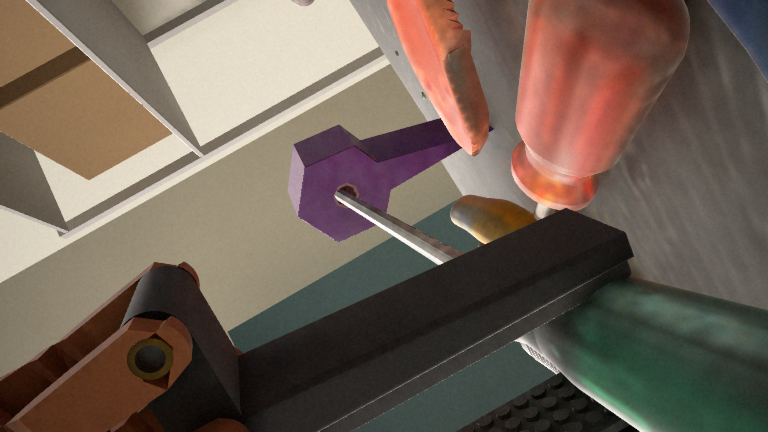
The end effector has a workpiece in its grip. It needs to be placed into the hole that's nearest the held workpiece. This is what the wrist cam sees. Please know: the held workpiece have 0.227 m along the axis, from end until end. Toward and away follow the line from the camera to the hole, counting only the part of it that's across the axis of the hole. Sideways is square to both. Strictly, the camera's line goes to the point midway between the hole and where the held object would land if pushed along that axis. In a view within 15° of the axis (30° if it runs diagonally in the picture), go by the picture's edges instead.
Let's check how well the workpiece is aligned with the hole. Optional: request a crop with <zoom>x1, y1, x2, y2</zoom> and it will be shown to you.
<zoom>300, 140, 410, 250</zoom>
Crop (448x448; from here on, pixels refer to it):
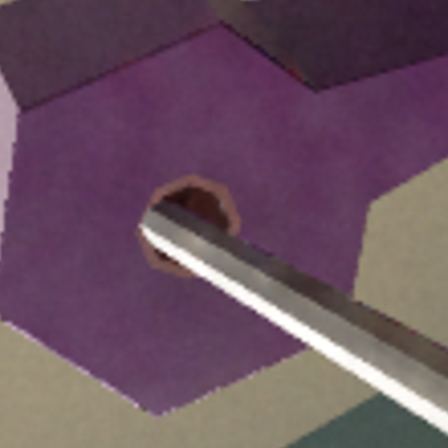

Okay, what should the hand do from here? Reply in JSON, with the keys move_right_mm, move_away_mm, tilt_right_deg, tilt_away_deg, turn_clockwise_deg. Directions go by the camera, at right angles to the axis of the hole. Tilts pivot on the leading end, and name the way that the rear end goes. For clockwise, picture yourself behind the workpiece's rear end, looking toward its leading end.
{"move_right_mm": 2.2, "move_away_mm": 7.6, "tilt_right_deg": -10, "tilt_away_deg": 10, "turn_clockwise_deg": 0}
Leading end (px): (163, 223)
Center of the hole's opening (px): (189, 227)
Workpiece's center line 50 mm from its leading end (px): (324, 299)
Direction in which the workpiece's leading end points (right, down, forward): [-0.34, -0.16, 0.93]
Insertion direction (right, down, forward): [-0.27, -0.40, 0.88]
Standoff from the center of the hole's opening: 12 mm
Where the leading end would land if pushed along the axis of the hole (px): (139, 182)
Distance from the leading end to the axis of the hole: 8 mm
